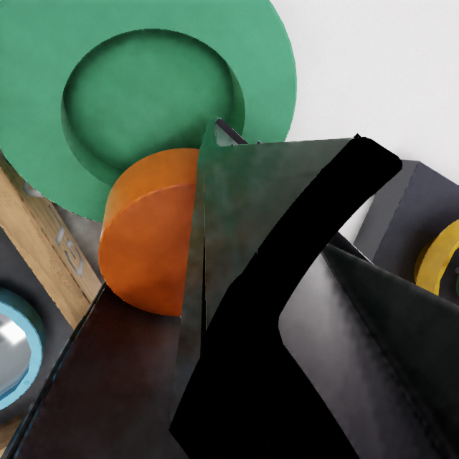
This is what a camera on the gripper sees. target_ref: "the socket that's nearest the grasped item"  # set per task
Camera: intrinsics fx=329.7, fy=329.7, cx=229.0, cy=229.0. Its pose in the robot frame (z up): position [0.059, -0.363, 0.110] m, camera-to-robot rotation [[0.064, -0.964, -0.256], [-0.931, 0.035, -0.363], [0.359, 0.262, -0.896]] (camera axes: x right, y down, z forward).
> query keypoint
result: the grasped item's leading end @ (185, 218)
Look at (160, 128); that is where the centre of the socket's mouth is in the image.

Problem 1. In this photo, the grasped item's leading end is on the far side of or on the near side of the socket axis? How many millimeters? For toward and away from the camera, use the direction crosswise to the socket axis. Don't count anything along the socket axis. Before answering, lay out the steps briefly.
Leading end at (185, 218), socket at (160, 128)
Gap along the axis ≈ 8.9 mm
Pushed straight in, it lands at (178, 193)
Its miss has a component of 67.2 px to the far side
Scale that way ≈ 3.49 px/mm
Offset = 67.2 / 3.49 = 19.3 mm
Answer: far side, 19.3 mm

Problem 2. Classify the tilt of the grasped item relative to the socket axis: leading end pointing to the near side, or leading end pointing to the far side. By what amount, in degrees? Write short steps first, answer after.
If it were straight, the grasped item would be seen about 47° from end-on
It's seen about 36° from end-on
Its rear end leans 47 - 36 = 11° to the near side, so its leading end points to the far side
Answer: far side, 11°

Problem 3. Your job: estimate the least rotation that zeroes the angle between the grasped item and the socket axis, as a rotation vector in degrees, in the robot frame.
[6, -9, 4]

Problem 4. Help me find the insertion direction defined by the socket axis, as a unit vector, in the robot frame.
[0.52, 0.00, -0.85]

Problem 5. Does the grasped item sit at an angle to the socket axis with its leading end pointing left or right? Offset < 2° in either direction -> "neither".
right

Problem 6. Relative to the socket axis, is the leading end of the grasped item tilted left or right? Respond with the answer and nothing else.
right

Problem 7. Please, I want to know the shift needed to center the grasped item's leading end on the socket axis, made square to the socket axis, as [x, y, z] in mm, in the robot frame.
[15.5, 6.4, 9.4]
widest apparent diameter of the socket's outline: 184 px
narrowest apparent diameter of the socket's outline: 166 px
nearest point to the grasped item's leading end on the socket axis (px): (166, 152)
